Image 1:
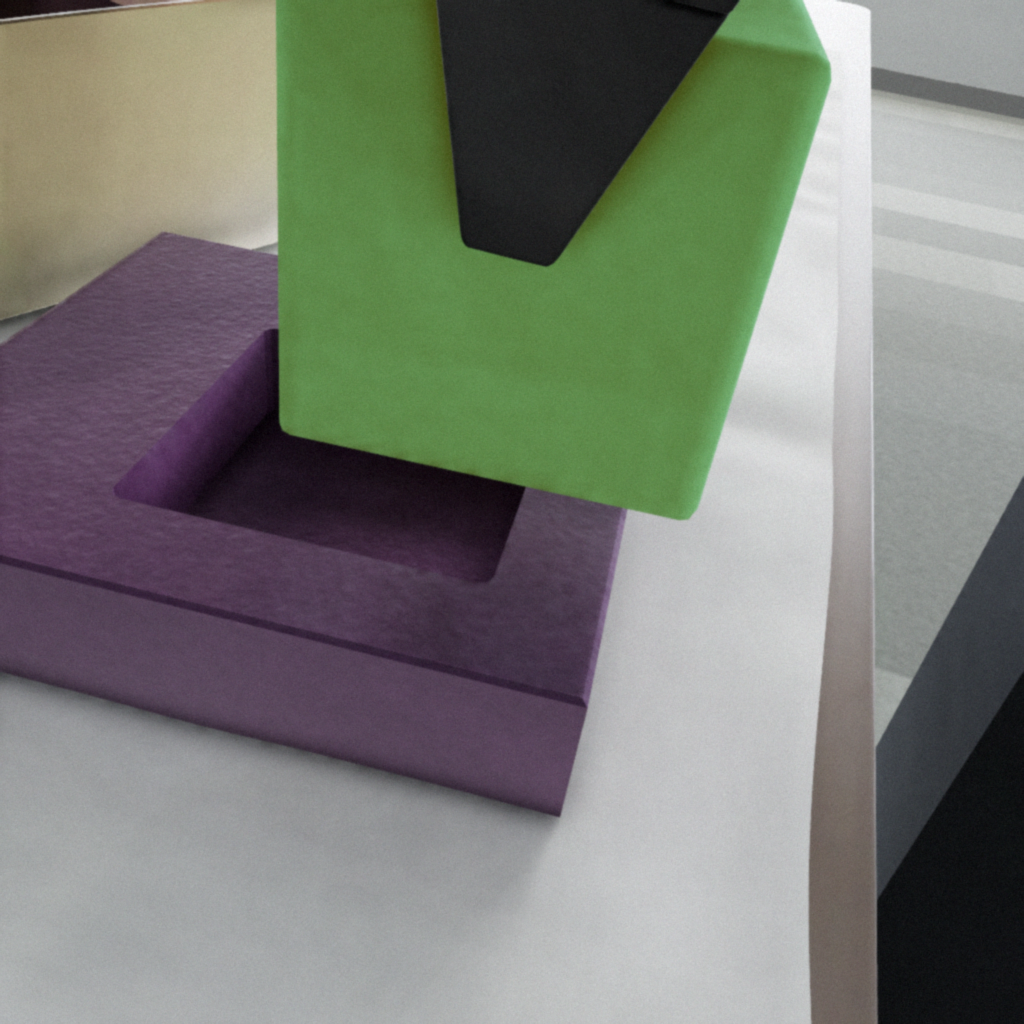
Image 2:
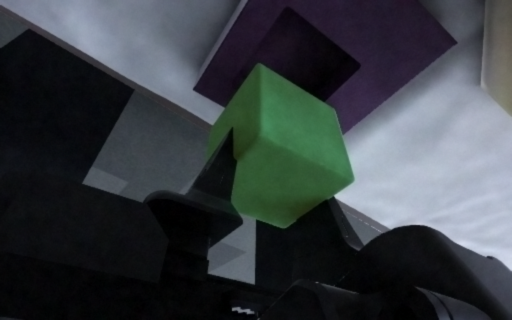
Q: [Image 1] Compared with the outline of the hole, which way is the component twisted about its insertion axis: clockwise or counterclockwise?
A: It's twisted counterclockwise.
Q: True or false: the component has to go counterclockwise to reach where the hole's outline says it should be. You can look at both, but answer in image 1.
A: False.
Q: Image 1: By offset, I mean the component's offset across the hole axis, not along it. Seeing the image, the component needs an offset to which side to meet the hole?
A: The left
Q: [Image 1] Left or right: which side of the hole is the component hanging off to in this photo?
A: right
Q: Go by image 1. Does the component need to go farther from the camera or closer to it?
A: Farther from the camera, by 5 mm.
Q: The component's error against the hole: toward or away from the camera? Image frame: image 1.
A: Toward
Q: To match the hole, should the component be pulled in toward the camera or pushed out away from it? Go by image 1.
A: Pushed out
